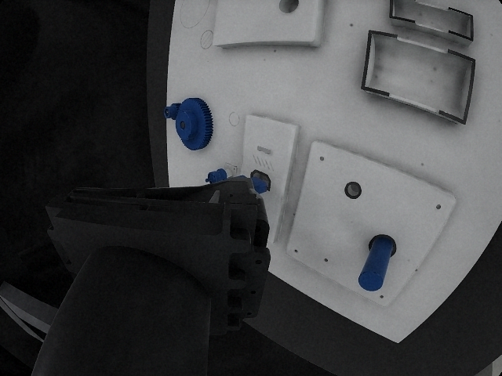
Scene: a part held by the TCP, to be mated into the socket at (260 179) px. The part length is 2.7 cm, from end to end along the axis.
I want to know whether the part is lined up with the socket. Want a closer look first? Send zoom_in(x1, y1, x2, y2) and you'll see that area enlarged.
zoom_in(220, 140, 320, 240)
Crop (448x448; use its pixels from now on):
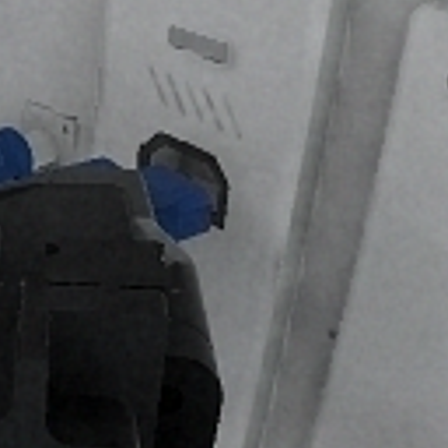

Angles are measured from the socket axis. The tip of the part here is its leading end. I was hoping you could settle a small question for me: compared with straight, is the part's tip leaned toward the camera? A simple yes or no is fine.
Yes

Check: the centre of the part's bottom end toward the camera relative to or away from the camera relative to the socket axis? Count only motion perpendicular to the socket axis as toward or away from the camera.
toward

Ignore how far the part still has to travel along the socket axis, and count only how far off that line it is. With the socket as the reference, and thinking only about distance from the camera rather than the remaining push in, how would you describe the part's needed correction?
Further from the camera

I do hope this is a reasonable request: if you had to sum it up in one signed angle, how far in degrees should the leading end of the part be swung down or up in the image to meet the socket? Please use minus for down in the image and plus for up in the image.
+5.8°

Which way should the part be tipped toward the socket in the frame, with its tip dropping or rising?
rising

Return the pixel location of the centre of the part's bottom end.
(180, 194)

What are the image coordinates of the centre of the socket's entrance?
(181, 176)

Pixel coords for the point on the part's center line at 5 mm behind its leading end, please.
(160, 200)

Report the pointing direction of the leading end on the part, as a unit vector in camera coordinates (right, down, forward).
[0.76, -0.24, 0.60]

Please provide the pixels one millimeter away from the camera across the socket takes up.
3.7

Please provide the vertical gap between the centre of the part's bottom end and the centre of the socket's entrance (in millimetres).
13 mm

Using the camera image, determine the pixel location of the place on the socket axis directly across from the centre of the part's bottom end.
(140, 194)

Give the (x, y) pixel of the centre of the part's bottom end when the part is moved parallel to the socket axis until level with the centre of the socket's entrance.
(221, 176)

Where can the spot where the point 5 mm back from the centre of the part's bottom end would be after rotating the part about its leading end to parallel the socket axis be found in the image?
(163, 202)

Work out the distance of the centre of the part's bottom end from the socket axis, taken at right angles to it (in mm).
10 mm
